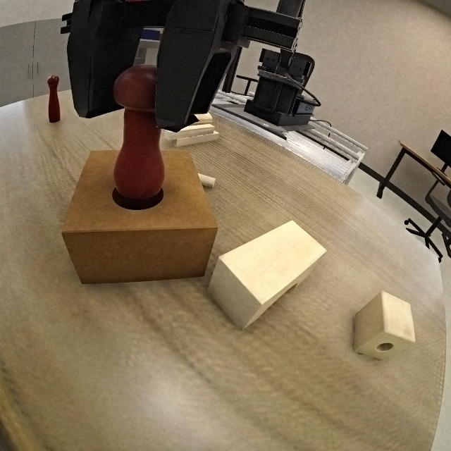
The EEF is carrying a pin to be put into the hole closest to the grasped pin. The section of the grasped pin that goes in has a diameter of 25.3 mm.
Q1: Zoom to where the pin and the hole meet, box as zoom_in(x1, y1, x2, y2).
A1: zoom_in(0, 30, 210, 240)
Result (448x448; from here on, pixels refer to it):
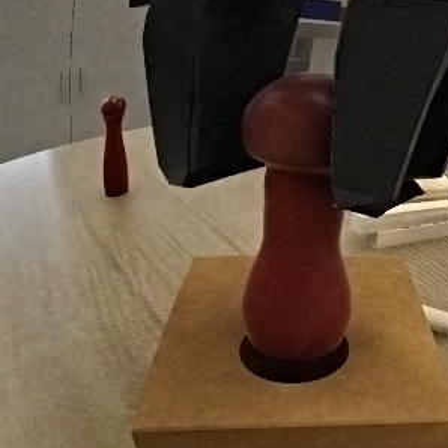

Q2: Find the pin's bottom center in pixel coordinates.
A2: x=295, y=331

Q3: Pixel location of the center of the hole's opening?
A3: x=294, y=347

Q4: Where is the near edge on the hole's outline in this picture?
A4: x=294, y=383

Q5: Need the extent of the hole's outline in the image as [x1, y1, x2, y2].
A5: [239, 317, 348, 383]

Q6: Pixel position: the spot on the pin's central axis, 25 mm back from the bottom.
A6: x=302, y=231

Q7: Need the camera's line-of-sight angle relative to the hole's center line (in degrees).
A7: 54

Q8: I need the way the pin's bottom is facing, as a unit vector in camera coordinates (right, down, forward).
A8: [-0.26, 0.72, 0.64]

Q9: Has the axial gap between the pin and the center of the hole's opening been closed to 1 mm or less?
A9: No

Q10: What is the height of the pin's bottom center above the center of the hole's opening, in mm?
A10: 3

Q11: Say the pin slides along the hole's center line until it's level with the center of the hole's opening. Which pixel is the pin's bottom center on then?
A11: x=295, y=342

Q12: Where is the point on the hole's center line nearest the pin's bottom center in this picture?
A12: x=294, y=336

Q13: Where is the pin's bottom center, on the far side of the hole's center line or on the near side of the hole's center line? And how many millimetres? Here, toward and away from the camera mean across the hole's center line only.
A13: 2 mm to the far side

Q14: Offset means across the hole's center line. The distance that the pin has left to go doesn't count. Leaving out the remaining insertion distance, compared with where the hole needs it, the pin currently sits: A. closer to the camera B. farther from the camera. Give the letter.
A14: B
